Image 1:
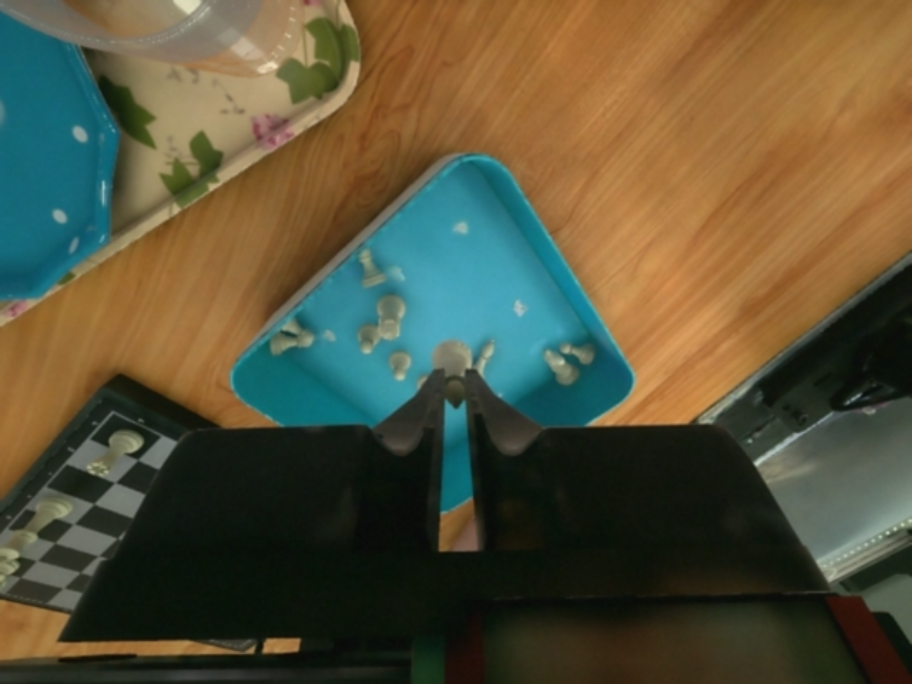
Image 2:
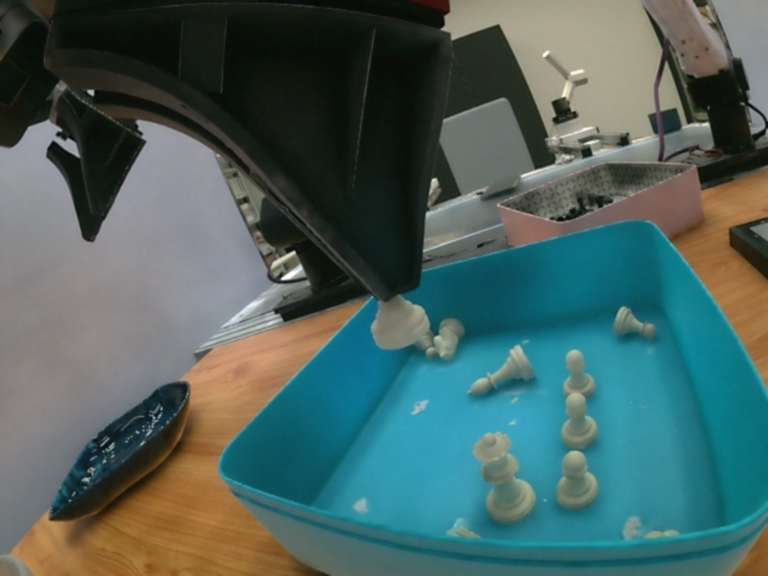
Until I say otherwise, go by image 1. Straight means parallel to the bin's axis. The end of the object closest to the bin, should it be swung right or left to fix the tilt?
It should be swung left.
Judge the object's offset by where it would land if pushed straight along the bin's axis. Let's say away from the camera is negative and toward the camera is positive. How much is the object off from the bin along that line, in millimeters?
+31 mm
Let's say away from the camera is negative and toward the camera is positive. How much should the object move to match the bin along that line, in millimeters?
-31 mm
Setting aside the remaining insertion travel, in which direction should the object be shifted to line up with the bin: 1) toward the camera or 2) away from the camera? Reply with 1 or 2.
2
